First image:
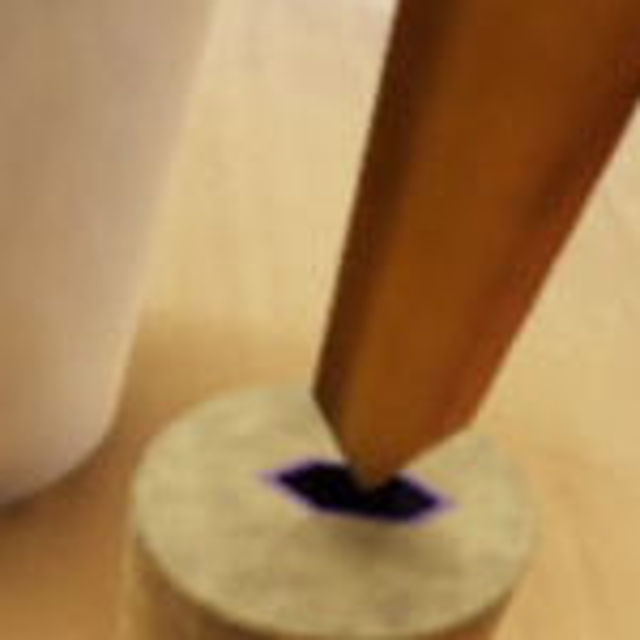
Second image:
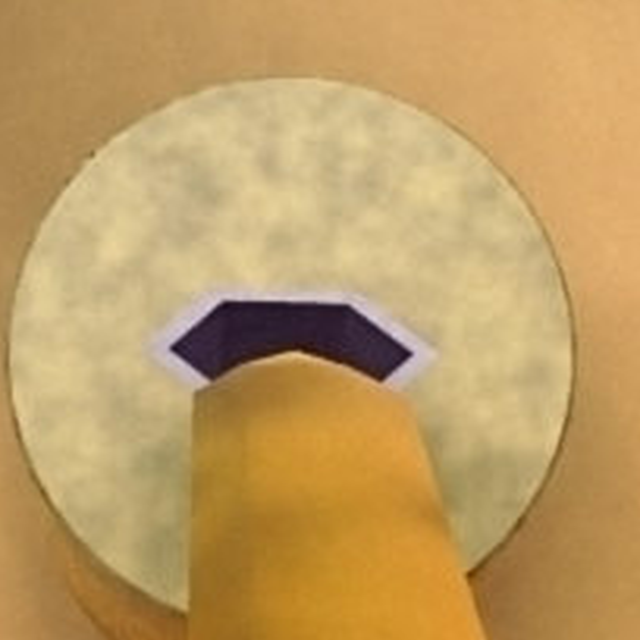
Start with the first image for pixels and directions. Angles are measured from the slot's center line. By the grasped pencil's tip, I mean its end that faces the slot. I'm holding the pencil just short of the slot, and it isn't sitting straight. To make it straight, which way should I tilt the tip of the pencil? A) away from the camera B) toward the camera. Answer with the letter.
B
